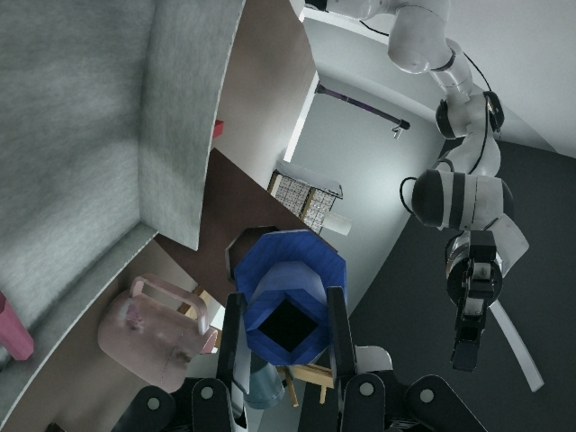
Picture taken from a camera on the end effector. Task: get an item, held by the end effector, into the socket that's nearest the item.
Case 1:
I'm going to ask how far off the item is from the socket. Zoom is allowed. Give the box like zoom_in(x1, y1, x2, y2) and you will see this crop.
zoom_in(150, 180, 350, 380)
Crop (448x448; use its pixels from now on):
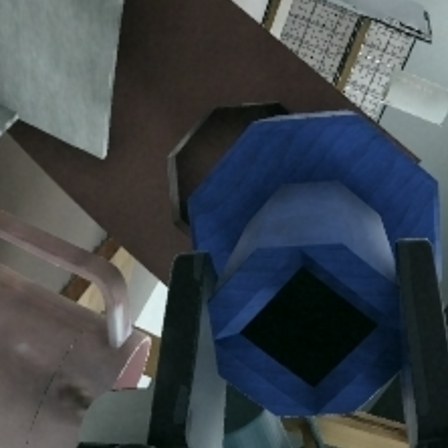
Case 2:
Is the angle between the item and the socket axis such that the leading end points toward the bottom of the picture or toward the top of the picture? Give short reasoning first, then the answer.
Leading end at (319, 193)
50 mm back along its center line: (316, 233)
If it were straight, that would be at (321, 213)
The difference has a component of 19.6 px toward the bottom of the picture
At about 3.54 px/mm, that's 19.6 / 3.54 = 5.5 mm
Its tail end leans asin(5.5 / 50) = 6° that way, so its leading end points toward the top of the picture
=> up
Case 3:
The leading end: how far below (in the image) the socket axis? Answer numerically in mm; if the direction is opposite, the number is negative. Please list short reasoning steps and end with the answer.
Leading end at (319, 193), socket at (249, 185)
Gap along the axis ≈ 10.4 mm
Pushed straight in, it lands at (319, 190)
Its miss has a component of 4.3 px toward the bottom of the picture
Scale that way ≈ 2.61 px/mm
Offset = 4.3 / 2.61 = 1.6 mm
=> 1.6
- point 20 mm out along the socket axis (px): (243, 191)
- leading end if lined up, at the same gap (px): (246, 188)
